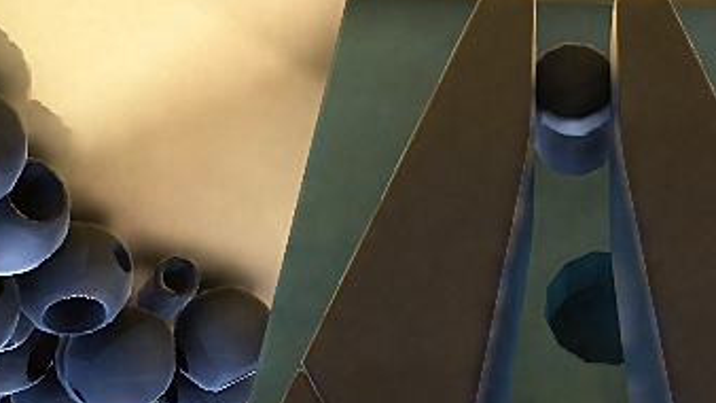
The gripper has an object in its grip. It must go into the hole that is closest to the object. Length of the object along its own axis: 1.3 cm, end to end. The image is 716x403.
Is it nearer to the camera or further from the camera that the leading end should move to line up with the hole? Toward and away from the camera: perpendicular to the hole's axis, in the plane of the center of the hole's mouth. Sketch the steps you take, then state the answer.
Leading end at (574, 138), hole at (606, 305)
Gap along the axis ≈ 23.3 mm
Pushed straight in, it lands at (577, 259)
Its miss has a component of 46.3 px further from the camera
Scale that way ≈ 8.61 px/mm
Offset = 46.3 / 8.61 = 5.4 mm
Final answer: Nearer
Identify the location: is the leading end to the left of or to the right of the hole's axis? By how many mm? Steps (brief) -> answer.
Leading end at (574, 138), hole at (606, 305)
Gap along the axis ≈ 23.3 mm
Pushed straight in, it lands at (577, 259)
Its miss has a component of 29.0 px to the left
Scale that way ≈ 9.48 px/mm
Offset = 29.0 / 9.48 = 3.1 mm
Final answer: Left, 3.1 mm
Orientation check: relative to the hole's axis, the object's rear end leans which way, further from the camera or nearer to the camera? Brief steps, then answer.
If it were straight, the object would be seen about 34° from end-on
It's seen about 22° from end-on
Its rear end leans 34 - 22 = 12° nearer to the camera, so its leading end points further from the camera
Final answer: Nearer
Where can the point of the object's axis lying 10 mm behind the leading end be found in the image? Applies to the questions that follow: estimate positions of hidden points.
(573, 94)
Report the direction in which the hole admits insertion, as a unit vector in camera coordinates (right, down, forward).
[0.03, 0.61, 0.79]
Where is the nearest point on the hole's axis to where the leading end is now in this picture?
(608, 188)
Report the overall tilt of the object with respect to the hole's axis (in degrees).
12 deg
